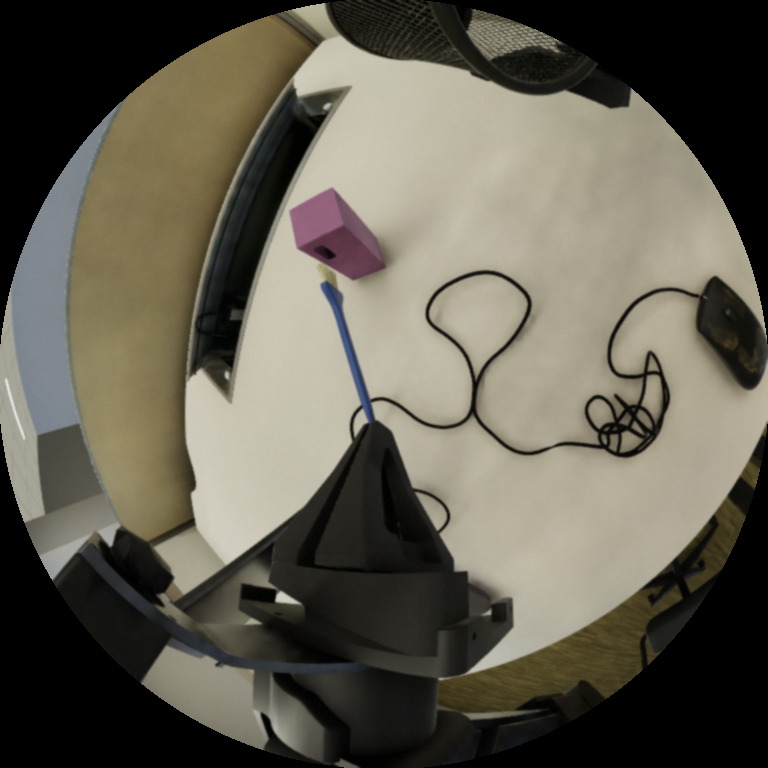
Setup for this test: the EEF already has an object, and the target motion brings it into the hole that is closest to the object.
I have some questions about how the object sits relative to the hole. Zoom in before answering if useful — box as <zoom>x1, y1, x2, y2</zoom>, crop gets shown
<zoom>240, 190, 440, 390</zoom>
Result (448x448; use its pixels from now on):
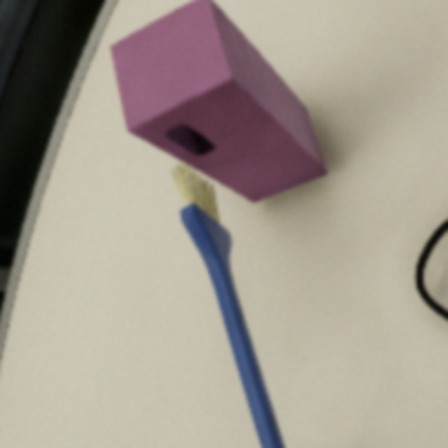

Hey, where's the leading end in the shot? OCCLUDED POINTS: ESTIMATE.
x=192, y=176

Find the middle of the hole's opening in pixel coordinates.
x=191, y=140

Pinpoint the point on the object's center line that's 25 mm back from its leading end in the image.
x=212, y=246

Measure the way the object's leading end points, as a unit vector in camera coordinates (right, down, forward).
[-0.31, -0.93, 0.19]

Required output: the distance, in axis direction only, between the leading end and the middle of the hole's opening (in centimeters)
1.42

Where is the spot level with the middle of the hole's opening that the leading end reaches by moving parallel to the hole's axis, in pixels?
x=182, y=135

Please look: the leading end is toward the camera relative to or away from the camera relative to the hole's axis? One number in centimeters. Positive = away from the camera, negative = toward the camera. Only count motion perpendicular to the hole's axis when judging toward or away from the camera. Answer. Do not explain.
-0.51

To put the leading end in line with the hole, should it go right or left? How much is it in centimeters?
0.24 cm right

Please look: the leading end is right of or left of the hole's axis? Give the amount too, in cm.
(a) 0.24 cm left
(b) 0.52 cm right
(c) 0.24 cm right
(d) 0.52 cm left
a

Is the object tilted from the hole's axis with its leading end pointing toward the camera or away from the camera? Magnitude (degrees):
13.7° away

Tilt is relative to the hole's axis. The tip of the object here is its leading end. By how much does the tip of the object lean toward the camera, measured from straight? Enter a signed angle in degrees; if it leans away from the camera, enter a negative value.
-13.7°
